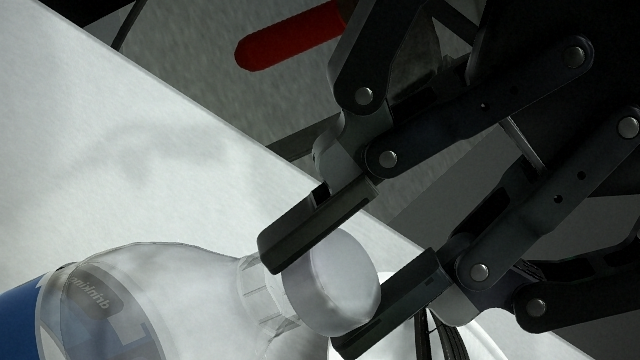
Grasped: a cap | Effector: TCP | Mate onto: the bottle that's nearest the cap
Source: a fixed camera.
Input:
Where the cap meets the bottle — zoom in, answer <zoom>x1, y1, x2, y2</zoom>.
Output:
<zoom>220, 190, 390, 360</zoom>
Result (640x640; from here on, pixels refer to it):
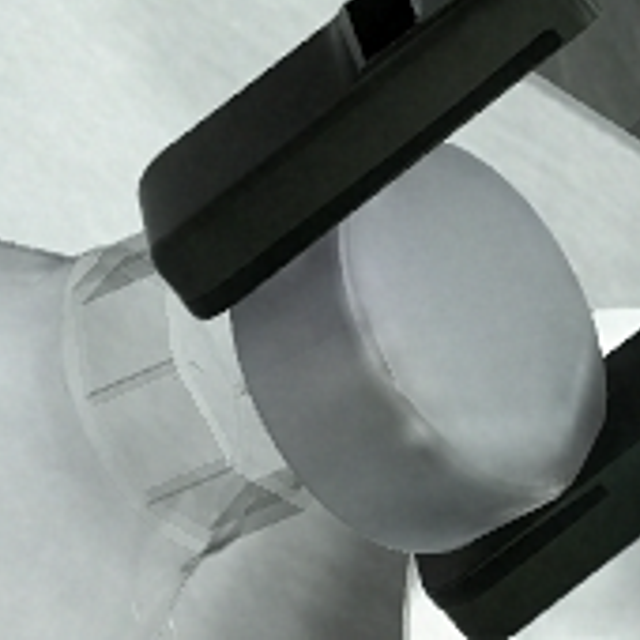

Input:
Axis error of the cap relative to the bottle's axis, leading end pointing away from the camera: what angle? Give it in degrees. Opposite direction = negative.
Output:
8

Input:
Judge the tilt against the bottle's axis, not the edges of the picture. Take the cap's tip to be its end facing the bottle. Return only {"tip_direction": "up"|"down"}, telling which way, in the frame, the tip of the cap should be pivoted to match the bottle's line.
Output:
{"tip_direction": "up"}

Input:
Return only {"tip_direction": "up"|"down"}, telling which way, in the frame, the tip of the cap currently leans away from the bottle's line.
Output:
{"tip_direction": "down"}

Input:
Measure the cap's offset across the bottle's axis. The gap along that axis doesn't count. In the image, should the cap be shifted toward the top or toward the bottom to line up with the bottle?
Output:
Toward the top

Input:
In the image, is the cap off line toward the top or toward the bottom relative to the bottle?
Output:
Toward the bottom

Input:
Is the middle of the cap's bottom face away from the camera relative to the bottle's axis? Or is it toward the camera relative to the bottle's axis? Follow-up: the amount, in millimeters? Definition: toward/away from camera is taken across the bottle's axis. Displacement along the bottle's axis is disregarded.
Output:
0.4 mm away
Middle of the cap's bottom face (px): (360, 375)
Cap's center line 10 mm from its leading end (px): (458, 323)
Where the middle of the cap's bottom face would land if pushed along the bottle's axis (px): (278, 410)
